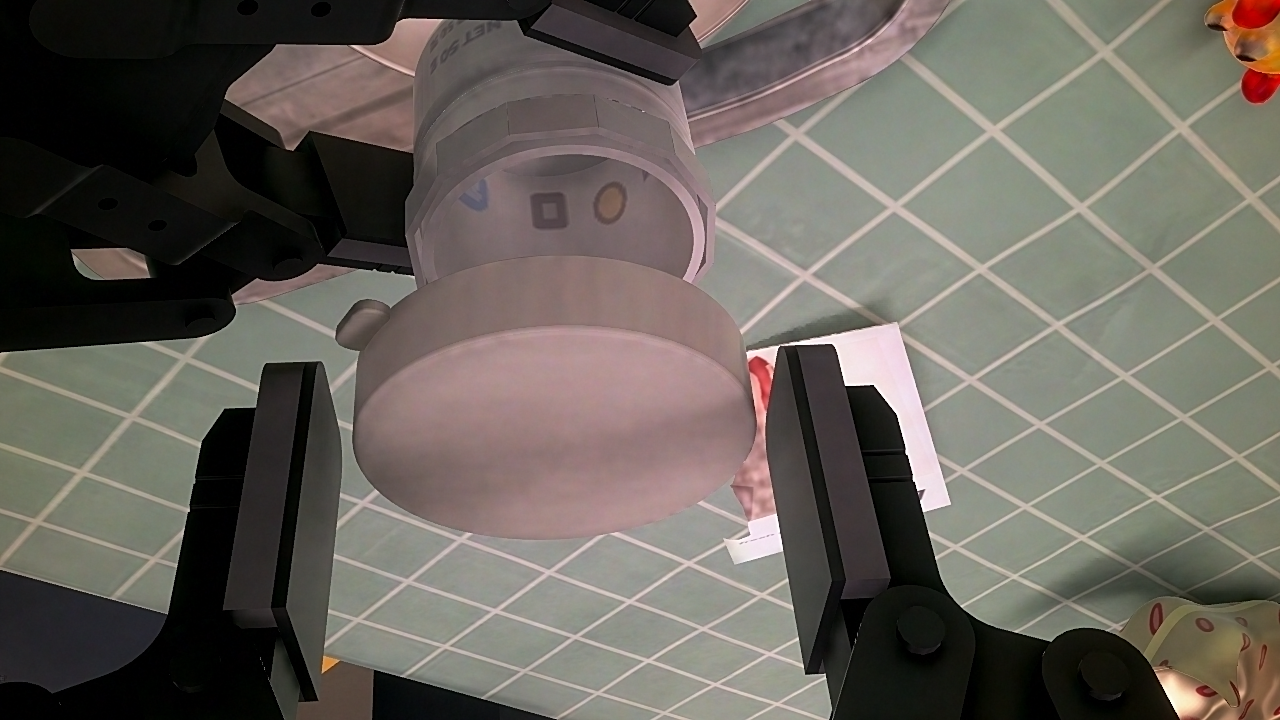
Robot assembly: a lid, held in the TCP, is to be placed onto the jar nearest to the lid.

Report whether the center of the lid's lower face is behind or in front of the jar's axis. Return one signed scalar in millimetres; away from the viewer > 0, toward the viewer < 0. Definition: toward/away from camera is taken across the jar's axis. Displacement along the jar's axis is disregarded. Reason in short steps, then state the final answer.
Leading end at (541, 373), jar at (564, 256)
Gap along the axis ≈ 34.2 mm
Pushed straight on, it lands at (528, 204)
Its miss has a component of 54.8 px toward the viewer
Scale that way ≈ 4.63 px/mm
Offset = 54.8 / 4.63 = 11.8 mm
Answer: -11.8
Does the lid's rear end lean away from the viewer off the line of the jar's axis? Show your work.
If it were straight, the lid would be seen about 50° from end-on
It's seen about 56° from end-on
Its rear end leans 56 - 50 = 6° away from the viewer, so its leading end points toward the viewer
Answer: Yes
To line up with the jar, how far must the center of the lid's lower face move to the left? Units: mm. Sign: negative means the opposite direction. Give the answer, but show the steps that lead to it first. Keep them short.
Leading end at (541, 373), jar at (564, 256)
Gap along the axis ≈ 34.2 mm
Pushed straight on, it lands at (528, 204)
Its miss has a component of 31.6 px to the left
Scale that way ≈ 6.36 px/mm
Offset = 31.6 / 6.36 = 5.0 mm
Answer: -5.0
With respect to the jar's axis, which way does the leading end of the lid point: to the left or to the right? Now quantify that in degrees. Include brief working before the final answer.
Leading end at (541, 373)
10 mm back along its center line: (543, 436)
If it were straight, that would be at (545, 432)
The difference has a component of 2.4 px to the left
At about 7.63 px/mm, that's 2.4 / 7.63 = 0.3 mm
Its rear end leans asin(0.3 / 10) = 2° that way, so its leading end points to the right
Answer: 2 deg right
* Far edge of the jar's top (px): (571, 349)
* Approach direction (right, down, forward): [-0.11, -0.76, 0.65]
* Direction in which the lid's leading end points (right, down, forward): [-0.08, -0.82, 0.57]
